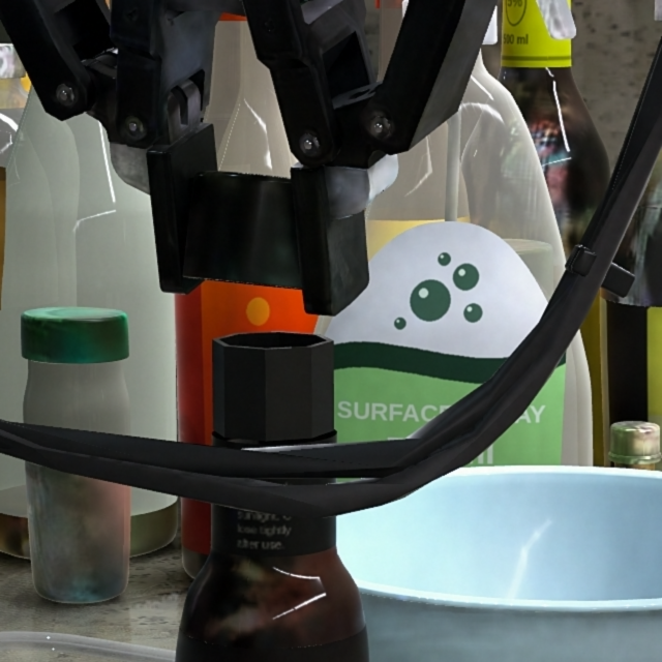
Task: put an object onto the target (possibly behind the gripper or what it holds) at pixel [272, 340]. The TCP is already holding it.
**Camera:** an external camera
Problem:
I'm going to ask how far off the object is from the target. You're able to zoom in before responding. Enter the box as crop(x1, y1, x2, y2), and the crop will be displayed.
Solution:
crop(100, 130, 340, 370)
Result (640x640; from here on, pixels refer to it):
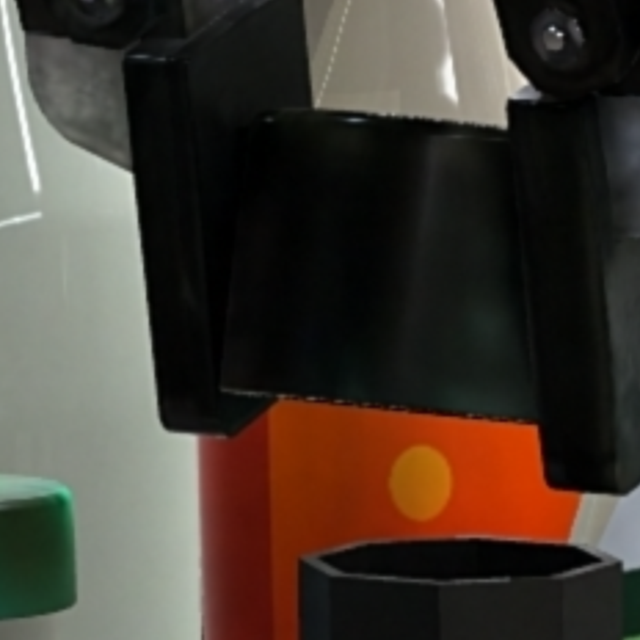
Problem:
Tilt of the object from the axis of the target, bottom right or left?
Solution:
left
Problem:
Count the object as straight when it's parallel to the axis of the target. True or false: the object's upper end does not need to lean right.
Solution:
true
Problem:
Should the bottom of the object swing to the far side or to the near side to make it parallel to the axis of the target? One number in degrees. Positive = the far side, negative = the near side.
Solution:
7
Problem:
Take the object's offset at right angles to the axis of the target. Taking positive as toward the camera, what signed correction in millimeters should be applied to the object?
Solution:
+5.5 mm
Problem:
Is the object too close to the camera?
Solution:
No.
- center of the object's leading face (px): [408, 412]
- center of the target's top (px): [460, 559]
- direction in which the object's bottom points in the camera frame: [-0.11, 0.99, 0.01]
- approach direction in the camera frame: [0.00, 0.99, 0.15]
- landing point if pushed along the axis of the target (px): [409, 550]
